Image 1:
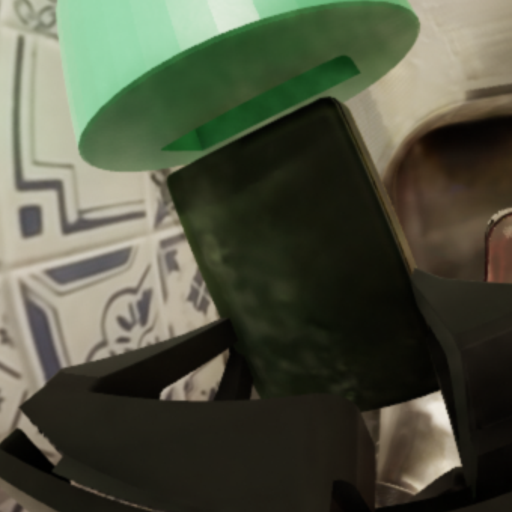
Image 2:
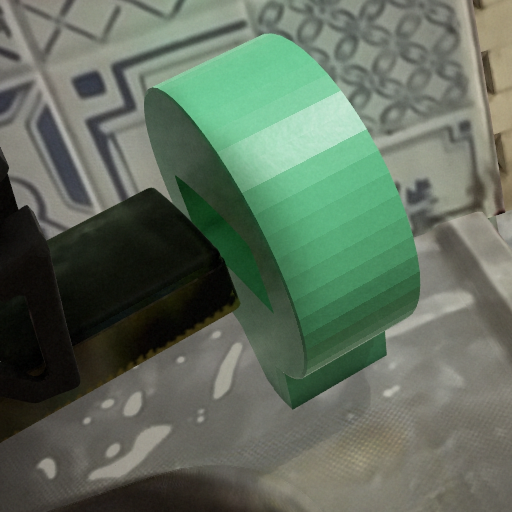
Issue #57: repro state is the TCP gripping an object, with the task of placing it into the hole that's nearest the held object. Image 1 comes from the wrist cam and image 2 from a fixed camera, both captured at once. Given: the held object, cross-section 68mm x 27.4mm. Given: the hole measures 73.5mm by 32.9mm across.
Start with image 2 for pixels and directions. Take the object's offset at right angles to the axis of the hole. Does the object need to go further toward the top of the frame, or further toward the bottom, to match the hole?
Further toward the bottom
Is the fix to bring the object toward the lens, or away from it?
Toward the lens, 5.3 mm.
